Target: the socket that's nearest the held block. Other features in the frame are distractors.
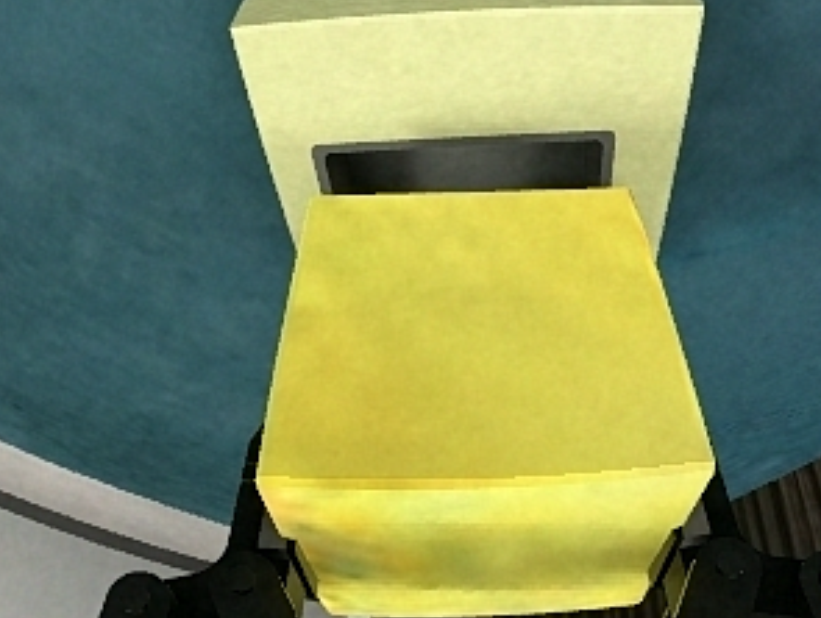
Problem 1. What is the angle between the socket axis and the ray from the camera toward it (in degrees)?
48 degrees
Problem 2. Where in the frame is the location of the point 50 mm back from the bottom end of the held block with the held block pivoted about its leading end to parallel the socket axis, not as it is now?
x=479, y=483
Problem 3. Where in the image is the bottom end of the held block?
x=473, y=295
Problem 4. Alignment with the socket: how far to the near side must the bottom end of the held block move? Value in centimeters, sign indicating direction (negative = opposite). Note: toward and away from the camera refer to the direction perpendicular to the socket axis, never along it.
-1.18
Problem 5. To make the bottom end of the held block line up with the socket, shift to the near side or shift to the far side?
Far side
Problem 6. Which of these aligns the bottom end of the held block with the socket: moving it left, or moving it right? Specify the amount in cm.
Left, 0.06 cm
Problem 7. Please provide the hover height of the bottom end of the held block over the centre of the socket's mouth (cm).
2.88 cm
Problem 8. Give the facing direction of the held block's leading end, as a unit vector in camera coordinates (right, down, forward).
[-0.04, -0.62, 0.78]
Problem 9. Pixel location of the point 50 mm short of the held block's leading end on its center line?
x=480, y=476
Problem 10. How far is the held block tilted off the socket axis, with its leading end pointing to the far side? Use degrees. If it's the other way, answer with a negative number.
4
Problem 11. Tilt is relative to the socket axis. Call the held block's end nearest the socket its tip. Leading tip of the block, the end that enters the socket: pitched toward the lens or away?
Away
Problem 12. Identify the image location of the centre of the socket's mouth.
x=469, y=241
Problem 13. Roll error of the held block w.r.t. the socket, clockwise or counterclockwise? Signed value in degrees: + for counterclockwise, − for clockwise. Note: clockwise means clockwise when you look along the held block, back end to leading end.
-2
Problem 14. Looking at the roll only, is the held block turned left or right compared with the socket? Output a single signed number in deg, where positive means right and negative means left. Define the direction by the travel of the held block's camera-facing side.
2
